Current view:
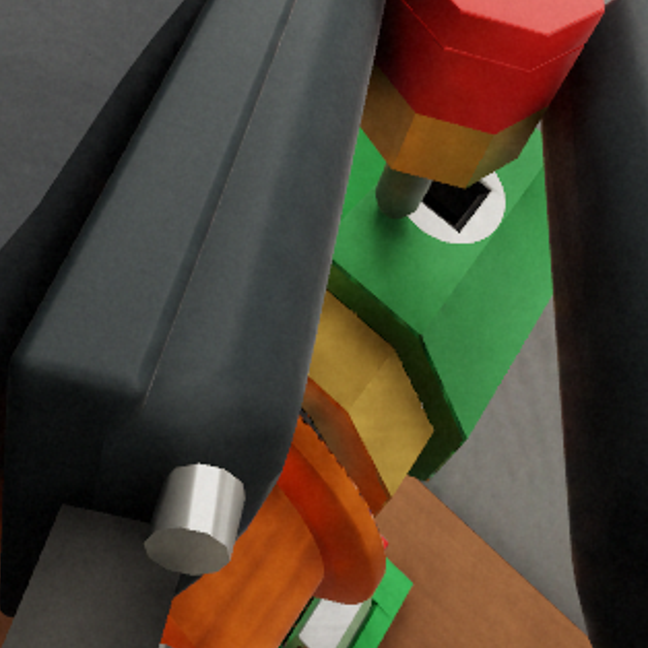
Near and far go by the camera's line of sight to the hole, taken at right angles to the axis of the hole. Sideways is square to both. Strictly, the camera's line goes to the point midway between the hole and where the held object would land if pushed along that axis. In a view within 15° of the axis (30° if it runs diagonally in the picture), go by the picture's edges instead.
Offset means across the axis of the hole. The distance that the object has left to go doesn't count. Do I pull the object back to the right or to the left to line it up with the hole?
right
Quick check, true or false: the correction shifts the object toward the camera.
False
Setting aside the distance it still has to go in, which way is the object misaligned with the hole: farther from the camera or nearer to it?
Nearer
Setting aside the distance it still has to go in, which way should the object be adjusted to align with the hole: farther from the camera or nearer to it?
Farther
